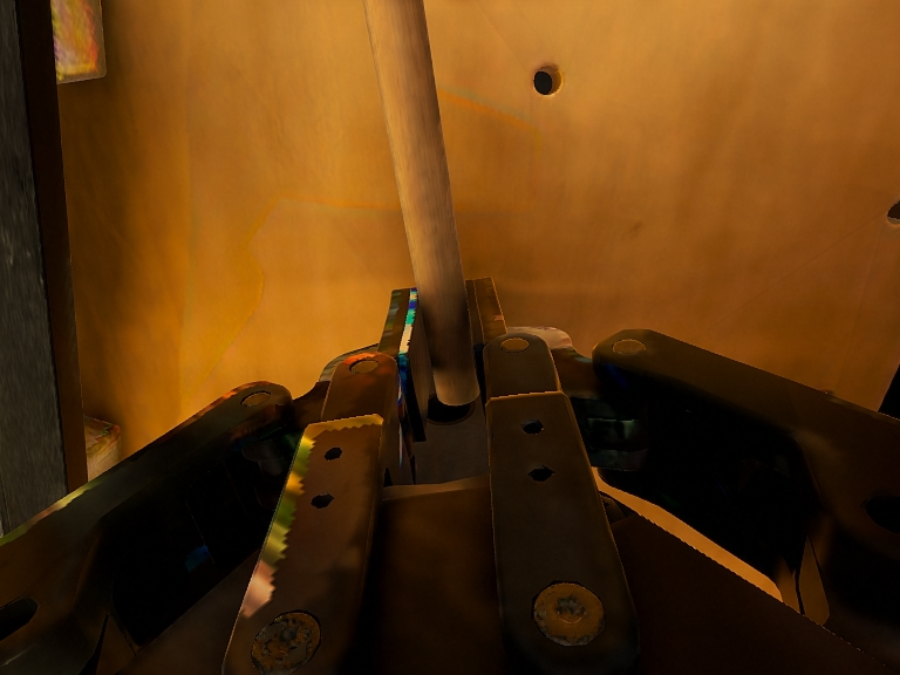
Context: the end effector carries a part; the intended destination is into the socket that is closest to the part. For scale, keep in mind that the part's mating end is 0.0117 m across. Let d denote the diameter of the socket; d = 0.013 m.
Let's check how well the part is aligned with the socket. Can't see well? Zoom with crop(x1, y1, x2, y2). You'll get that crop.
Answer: crop(370, 280, 600, 510)
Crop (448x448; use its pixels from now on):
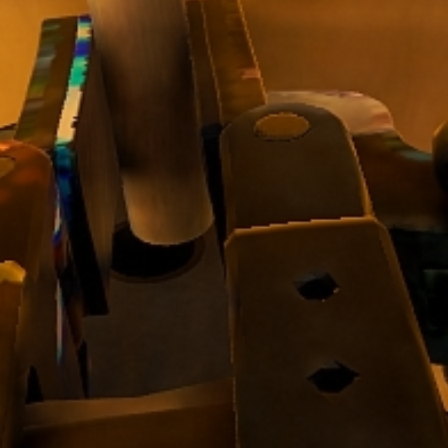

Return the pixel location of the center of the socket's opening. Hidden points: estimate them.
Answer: (148, 248)

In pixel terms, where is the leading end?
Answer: (172, 222)

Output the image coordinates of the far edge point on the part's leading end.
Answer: (170, 200)

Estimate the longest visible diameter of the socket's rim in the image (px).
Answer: 93

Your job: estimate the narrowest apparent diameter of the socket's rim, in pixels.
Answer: 56

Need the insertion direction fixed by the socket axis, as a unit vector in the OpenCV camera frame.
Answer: [0.09, 0.87, 0.49]

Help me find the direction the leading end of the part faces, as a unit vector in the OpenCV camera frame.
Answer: [0.15, 0.88, 0.46]

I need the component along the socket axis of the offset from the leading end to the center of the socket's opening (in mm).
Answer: 4

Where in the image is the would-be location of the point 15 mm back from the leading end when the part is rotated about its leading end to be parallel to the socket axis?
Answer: (163, 128)

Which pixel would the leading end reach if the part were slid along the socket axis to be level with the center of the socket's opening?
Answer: (175, 245)

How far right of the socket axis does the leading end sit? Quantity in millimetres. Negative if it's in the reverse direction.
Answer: 4

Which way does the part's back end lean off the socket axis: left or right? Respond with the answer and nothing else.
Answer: Left

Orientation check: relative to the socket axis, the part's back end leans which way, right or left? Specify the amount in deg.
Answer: 3° left

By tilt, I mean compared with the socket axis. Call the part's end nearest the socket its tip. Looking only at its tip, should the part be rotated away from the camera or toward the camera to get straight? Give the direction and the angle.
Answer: Away from the camera, 2°

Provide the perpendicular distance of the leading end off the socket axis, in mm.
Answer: 4
